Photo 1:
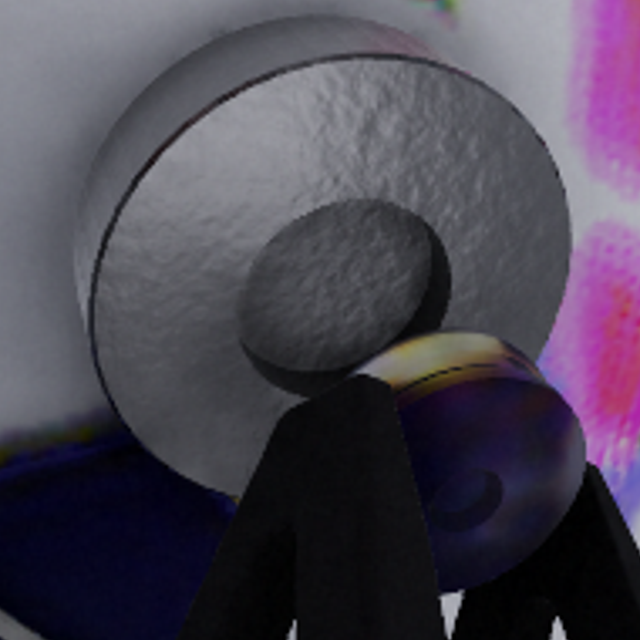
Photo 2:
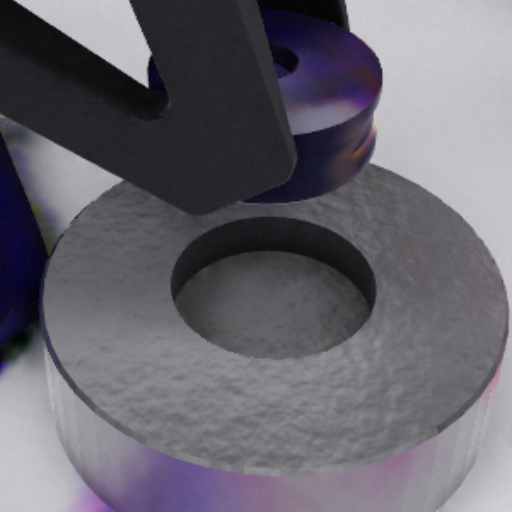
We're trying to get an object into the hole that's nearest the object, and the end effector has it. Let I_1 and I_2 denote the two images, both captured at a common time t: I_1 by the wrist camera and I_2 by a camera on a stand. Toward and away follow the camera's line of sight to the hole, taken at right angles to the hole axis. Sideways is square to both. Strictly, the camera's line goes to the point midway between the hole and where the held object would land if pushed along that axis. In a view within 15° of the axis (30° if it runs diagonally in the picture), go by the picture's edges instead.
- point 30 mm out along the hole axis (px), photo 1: [440, 442]
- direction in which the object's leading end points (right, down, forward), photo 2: [-0.01, 0.78, 0.62]
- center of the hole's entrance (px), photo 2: [273, 283]
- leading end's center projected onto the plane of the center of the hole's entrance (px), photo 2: [256, 289]
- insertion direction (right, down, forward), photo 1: [-0.29, -0.47, 0.83]
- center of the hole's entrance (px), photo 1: [347, 303]
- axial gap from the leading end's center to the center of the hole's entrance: 25.5 mm
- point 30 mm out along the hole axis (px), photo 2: [282, 104]
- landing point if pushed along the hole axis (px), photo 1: [350, 320]

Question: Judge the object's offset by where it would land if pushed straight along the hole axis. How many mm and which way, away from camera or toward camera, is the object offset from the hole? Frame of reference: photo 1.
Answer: 2.5 mm away from the camera.

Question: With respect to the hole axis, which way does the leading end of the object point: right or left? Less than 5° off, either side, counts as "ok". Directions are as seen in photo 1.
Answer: ok
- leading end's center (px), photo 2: [262, 140]
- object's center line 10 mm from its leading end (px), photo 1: [461, 492]
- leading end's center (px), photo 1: [426, 436]

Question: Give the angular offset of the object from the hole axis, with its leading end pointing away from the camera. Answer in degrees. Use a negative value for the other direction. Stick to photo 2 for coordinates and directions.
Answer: -1

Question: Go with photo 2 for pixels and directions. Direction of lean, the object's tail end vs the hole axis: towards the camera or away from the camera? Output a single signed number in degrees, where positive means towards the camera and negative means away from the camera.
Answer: -1
